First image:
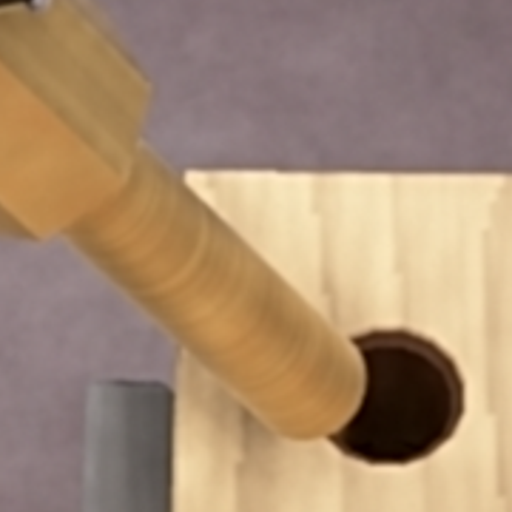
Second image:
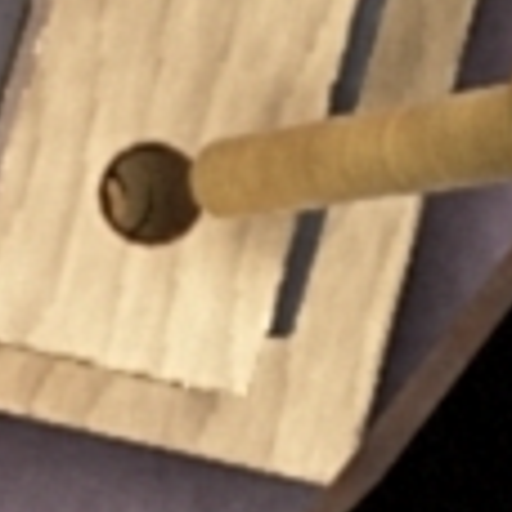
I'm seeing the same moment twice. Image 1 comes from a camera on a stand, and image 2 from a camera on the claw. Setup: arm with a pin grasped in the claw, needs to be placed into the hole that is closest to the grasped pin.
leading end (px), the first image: (317, 392)
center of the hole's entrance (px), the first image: (388, 396)
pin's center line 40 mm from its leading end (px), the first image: (49, 139)
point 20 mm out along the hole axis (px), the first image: (388, 217)
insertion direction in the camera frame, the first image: [0.04, 0.42, 0.91]
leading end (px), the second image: (217, 180)
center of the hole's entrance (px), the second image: (153, 193)
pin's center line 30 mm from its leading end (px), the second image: (460, 140)
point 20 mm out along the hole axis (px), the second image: (205, 184)
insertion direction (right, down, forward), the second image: [-0.39, 0.08, 0.92]
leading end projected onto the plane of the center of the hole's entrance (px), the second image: (206, 182)
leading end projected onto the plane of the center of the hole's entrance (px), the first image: (318, 427)
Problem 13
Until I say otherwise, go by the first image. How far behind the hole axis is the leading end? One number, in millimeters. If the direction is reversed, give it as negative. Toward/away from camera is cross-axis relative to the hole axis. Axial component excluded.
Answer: -2
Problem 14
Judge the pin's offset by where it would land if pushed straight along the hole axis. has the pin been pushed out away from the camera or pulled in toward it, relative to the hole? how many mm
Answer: pulled in toward the camera, 2 mm
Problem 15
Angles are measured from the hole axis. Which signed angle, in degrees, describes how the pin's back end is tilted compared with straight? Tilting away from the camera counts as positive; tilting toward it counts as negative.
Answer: -8°
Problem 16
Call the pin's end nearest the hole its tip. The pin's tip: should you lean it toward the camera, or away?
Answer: toward
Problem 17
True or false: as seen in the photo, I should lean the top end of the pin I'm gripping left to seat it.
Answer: False
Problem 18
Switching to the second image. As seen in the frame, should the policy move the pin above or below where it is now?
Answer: Below
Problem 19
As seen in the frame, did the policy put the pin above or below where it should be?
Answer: Above
